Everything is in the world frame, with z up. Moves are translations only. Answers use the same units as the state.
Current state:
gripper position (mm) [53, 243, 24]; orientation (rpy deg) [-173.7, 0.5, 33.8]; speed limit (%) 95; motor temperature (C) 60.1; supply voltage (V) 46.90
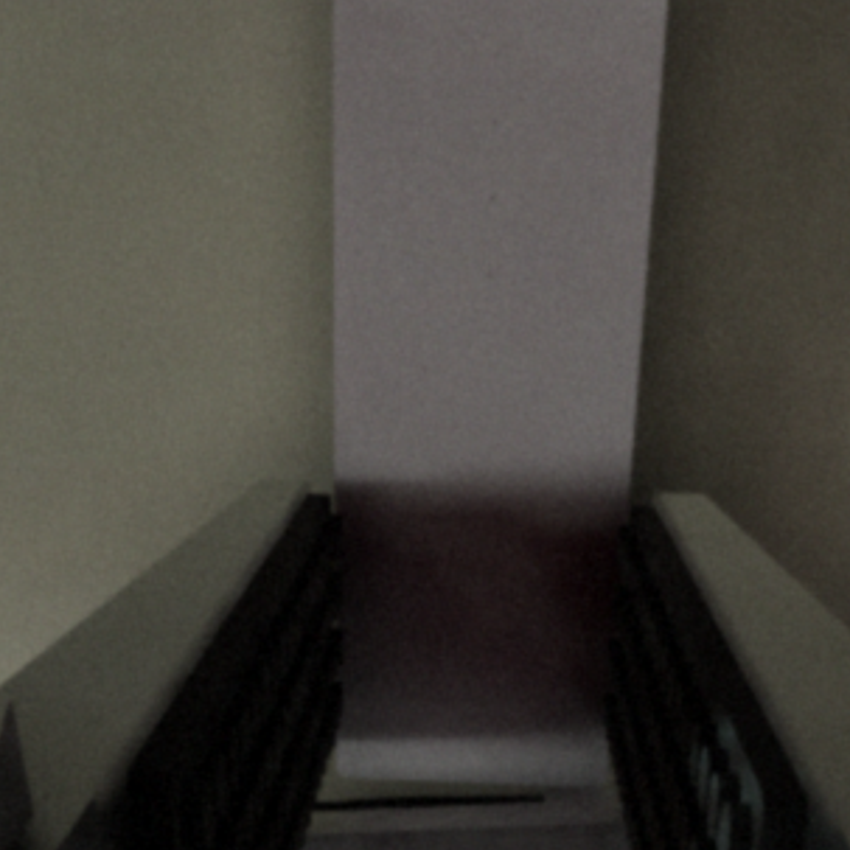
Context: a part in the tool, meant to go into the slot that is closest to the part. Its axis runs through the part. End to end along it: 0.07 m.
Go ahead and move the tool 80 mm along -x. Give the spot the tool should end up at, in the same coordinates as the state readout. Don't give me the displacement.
[-27, 243, 24]
